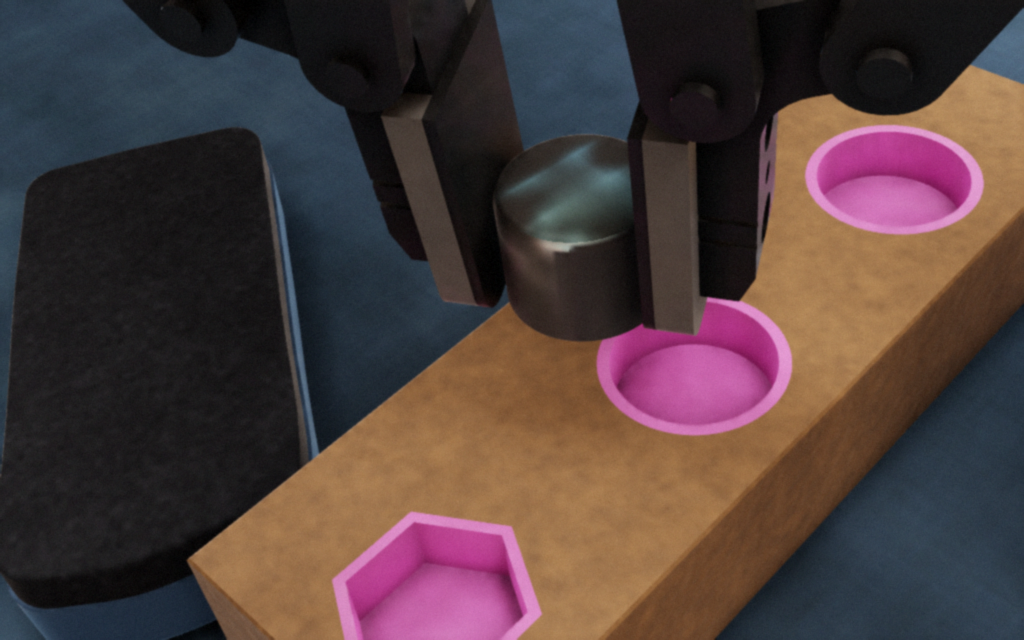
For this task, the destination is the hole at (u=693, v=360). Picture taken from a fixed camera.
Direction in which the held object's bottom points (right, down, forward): [0.11, 0.69, 0.71]
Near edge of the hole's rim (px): (698, 424)
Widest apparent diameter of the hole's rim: 169 px
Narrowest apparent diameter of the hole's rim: 123 px
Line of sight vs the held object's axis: 46°

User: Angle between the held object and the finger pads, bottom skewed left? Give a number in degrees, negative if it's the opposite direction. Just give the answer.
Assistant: 0
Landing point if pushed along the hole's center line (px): (600, 430)

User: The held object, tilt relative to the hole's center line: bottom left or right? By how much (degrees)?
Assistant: 0°

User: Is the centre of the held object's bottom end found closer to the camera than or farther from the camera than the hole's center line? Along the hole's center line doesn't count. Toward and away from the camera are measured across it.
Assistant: Closer

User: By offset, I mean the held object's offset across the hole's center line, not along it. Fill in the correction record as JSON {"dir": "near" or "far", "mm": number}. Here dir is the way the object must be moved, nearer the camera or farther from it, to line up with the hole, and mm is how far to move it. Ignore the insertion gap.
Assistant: {"dir": "far", "mm": 14}

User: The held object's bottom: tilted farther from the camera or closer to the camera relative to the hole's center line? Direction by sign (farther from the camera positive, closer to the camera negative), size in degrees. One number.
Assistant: 1

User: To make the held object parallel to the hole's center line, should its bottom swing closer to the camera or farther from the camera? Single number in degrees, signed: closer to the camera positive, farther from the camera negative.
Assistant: 1
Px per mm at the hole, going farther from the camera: 4.5
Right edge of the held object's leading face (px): (668, 279)
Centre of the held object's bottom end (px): (587, 283)
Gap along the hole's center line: 3.2 cm
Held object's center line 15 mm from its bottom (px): (579, 202)
